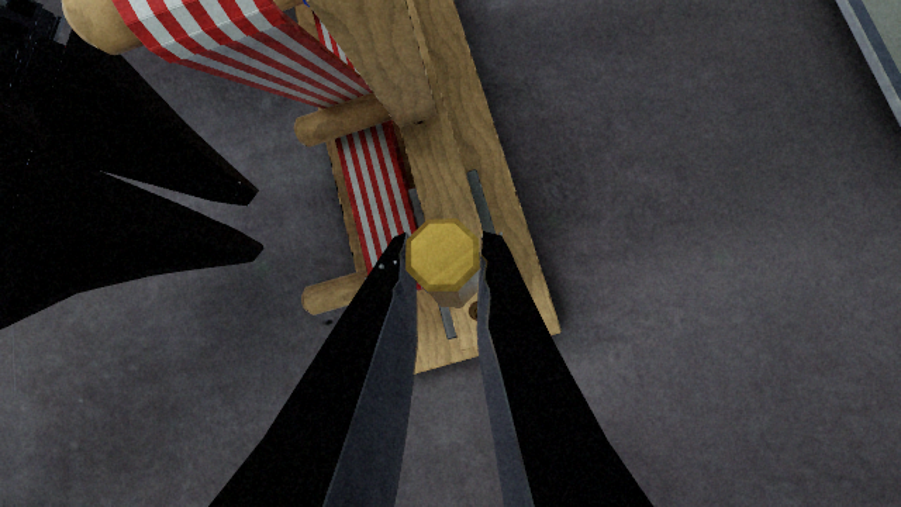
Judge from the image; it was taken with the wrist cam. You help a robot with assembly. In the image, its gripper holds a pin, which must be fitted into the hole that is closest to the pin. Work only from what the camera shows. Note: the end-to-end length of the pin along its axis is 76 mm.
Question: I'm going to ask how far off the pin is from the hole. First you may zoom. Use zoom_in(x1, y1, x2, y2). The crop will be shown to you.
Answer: zoom_in(380, 250, 530, 400)
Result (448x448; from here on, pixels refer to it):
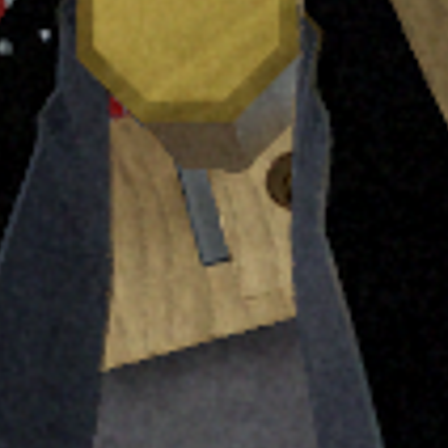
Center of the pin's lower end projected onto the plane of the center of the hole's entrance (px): [256, 164]
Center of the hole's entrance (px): [294, 180]
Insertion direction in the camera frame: [0.11, 0.18, 0.98]

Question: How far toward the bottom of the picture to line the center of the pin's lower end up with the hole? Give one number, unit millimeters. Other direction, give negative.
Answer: +2.2

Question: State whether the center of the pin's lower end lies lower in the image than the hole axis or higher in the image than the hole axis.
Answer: Higher
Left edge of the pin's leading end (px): [205, 146]
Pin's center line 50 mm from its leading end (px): [210, 80]
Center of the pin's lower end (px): [233, 146]
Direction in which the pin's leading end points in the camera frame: [0.05, 0.20, 0.98]

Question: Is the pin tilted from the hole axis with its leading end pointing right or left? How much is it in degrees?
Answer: Left, 4°

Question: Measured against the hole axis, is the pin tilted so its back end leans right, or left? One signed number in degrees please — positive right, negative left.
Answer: +4
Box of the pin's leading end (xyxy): [205, 118, 260, 174]

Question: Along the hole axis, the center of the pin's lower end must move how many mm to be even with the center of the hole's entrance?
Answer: Can't tell exactly when looking along the axis: about 27 to 46 mm. A side view would help.

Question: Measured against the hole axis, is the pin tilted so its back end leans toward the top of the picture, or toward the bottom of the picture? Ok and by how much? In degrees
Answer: Up, 1°
